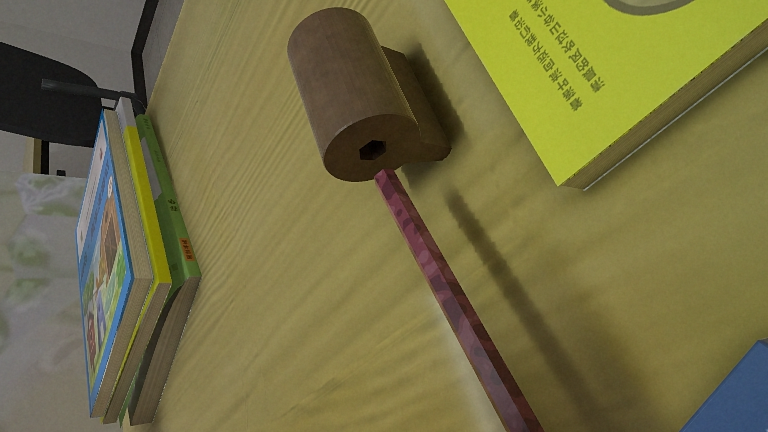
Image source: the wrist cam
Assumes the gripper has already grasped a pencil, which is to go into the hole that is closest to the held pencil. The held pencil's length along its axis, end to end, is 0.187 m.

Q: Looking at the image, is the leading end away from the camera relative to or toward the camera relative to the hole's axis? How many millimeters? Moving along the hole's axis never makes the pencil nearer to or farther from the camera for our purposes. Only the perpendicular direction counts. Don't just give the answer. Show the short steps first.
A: Leading end at [384, 177], hole at [373, 150]
Gap along the axis ≈ 8.8 mm
Pushed straight in, it lands at [375, 154]
Its miss has a component of 4.7 px away from the camera
Scale that way ≈ 1.96 px/mm
Offset = 4.7 / 1.96 = 2.4 mm
Answer: 2.4 mm away
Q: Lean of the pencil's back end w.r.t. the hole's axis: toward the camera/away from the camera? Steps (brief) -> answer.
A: If it were straight, the pencil would be seen about 57° from end-on
It's seen about 50° from end-on
Its back end leans 57 - 50 = 7° toward the camera, so its leading end points away from the camera
Answer: Toward
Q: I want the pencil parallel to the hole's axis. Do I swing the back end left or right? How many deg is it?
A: 5° left
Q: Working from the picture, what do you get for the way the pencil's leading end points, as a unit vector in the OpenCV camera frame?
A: [-0.37, -0.71, 0.59]
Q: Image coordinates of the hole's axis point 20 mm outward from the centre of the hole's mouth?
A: [394, 203]
